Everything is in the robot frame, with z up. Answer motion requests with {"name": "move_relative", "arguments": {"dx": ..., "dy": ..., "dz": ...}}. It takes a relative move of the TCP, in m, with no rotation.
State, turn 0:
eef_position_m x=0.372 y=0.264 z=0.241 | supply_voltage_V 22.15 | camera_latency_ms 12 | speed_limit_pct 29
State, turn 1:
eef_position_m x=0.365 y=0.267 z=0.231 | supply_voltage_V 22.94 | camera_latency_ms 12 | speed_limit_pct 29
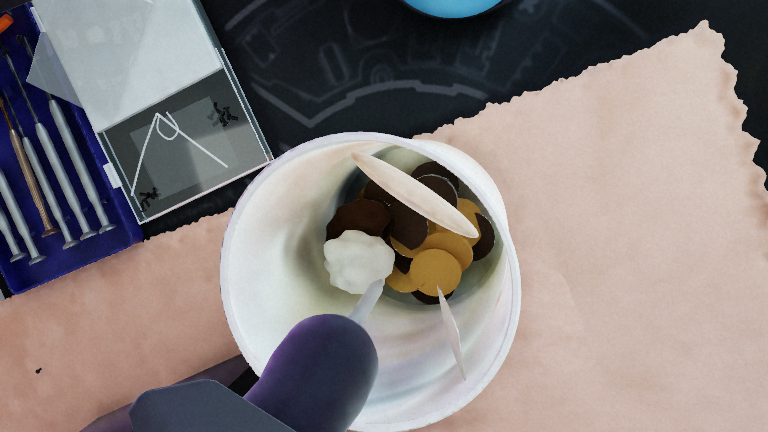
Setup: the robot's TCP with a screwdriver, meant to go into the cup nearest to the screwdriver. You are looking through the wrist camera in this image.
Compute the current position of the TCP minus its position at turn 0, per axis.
x=-0.007 y=0.003 z=-0.010
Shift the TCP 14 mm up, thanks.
{"name": "move_relative", "arguments": {"dx": 0.000, "dy": 0.000, "dz": 0.014}}
